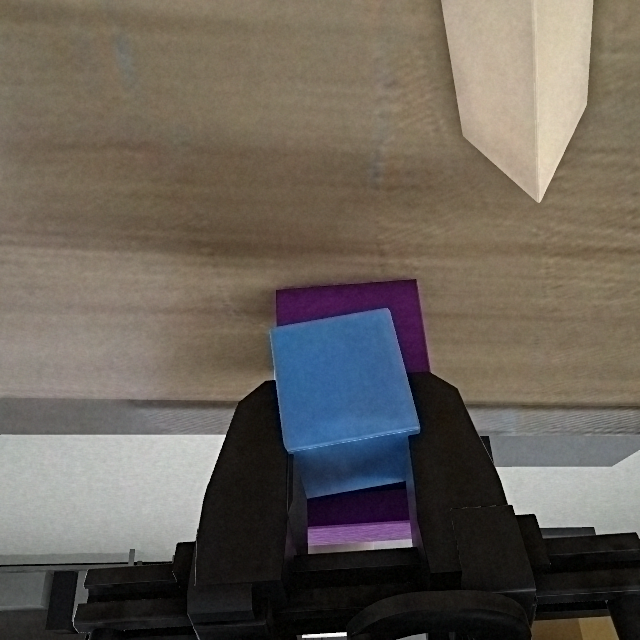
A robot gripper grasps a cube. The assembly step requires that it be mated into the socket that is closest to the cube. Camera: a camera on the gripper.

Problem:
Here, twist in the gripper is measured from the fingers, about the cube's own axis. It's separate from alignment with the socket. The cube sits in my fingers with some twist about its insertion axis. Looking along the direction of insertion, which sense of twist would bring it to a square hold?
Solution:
Clockwise

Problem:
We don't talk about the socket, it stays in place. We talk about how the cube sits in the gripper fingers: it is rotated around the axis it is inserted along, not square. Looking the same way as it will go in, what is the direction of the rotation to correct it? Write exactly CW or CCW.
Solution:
CW

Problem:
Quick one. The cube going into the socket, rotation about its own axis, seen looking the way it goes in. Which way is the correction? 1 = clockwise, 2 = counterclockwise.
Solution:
1

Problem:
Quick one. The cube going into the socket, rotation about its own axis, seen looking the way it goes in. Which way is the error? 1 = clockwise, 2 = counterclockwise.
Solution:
2

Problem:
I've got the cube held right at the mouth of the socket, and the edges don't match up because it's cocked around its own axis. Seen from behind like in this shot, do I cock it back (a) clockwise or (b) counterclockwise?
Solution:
a

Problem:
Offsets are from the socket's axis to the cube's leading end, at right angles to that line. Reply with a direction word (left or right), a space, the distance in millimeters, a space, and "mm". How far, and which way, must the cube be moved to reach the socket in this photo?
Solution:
right 2.7 mm

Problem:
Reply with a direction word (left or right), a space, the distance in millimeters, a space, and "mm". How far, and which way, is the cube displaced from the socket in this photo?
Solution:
left 2.7 mm

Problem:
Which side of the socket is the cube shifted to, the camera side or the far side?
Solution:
The camera side, 3.7 mm.

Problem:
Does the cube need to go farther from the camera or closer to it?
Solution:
Farther from the camera, by 3.7 mm.

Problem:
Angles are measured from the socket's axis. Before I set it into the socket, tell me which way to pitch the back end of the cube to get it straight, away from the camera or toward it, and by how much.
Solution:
Toward the camera by 4.1°

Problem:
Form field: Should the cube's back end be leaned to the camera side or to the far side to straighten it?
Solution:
The back end should be leaned 4.1° to the camera side.
